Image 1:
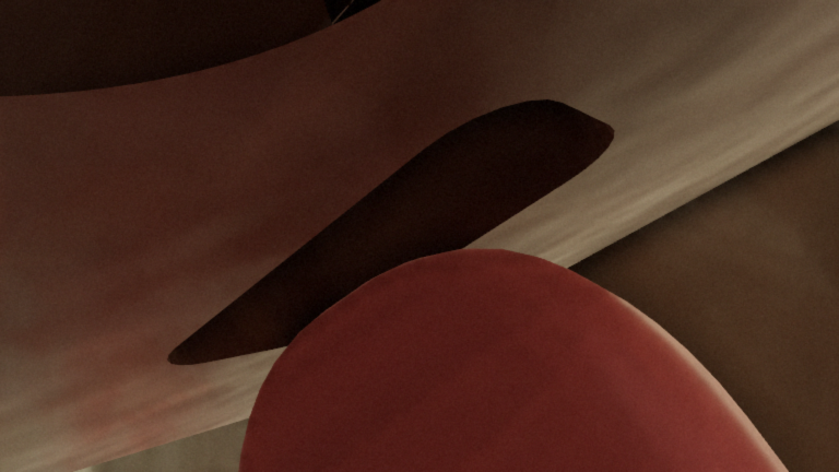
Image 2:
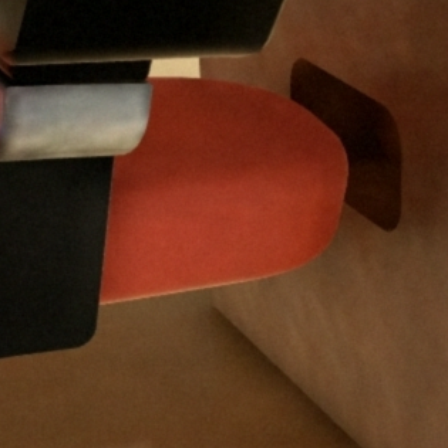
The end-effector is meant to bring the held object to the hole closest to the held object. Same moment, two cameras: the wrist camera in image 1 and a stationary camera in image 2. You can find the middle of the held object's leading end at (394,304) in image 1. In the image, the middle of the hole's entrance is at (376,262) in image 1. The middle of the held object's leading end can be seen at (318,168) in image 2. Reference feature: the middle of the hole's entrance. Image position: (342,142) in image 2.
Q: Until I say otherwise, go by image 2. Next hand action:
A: Swing the held object's back end 5° down in the image and 8° away from the camera, pivoting on its leading end. Twist it 10° counterclockwise, as seen from its back end. Move the held object 3.1 mm up in the image and 5.3 mm toward the camera. Then guide it straight in.
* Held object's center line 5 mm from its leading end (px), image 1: (417,361)
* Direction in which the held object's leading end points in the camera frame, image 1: [-0.38, -0.81, 0.45]
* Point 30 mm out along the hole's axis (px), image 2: (140,176)
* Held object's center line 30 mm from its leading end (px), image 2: (127,182)
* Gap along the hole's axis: 2.0 mm
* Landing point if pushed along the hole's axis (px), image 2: (331,166)
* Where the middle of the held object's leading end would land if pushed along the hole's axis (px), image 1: (384,281)
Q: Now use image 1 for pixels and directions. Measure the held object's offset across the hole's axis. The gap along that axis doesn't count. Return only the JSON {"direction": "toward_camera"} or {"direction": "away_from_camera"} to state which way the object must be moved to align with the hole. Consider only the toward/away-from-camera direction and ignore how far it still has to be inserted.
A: {"direction": "toward_camera"}
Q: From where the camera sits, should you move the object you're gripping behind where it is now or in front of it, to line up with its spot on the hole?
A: In front
